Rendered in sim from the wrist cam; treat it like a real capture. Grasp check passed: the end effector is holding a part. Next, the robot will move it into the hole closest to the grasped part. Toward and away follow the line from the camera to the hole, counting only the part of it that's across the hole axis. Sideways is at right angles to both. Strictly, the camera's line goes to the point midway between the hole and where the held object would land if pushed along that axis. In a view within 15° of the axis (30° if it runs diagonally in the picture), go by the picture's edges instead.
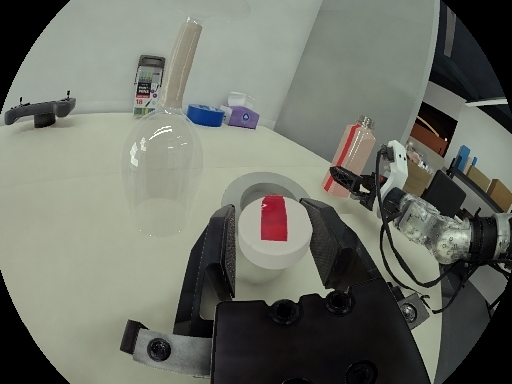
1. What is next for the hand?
Swing the part's rear end 11° right and 2° to the near side, pivoting on its leading end. Shift the part 9.5 mm left and 26.3 mm to the far side. Then slide it straight in.
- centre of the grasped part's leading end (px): (274, 236)
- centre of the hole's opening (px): (270, 204)
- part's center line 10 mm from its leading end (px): (275, 226)
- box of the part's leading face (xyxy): [238, 210, 309, 269]
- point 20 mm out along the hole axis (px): (277, 184)
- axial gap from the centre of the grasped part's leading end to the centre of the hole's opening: 6.6 mm
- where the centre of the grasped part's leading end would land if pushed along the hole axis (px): (272, 241)
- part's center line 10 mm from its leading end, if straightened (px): (278, 227)
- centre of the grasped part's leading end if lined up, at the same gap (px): (272, 198)
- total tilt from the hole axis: 11°
